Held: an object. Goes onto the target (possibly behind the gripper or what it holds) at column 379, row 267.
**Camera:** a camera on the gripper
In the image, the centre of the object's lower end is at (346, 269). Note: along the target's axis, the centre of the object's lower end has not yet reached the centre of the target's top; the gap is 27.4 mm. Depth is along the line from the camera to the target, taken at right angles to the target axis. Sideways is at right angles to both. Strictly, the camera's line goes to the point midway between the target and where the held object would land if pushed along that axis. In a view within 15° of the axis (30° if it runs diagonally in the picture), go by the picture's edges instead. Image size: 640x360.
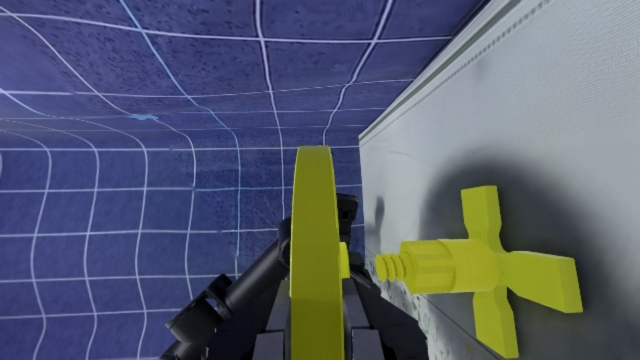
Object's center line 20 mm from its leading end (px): (320, 269)
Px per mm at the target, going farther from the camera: 0.4
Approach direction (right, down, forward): [1.00, -0.01, 0.08]
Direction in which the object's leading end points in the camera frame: [1.00, -0.02, 0.02]
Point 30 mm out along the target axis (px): (342, 268)
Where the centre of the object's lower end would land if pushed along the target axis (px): (380, 267)
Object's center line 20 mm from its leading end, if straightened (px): (320, 269)
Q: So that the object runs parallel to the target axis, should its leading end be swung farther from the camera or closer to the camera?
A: Farther
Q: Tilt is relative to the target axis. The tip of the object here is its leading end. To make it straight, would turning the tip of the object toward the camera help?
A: No
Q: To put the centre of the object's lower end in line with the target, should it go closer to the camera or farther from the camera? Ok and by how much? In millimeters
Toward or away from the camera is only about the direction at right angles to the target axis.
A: Can't tell exactly from this view: probably between 2 mm closer and 10 mm farther. I'd look again from closer, or from another side.
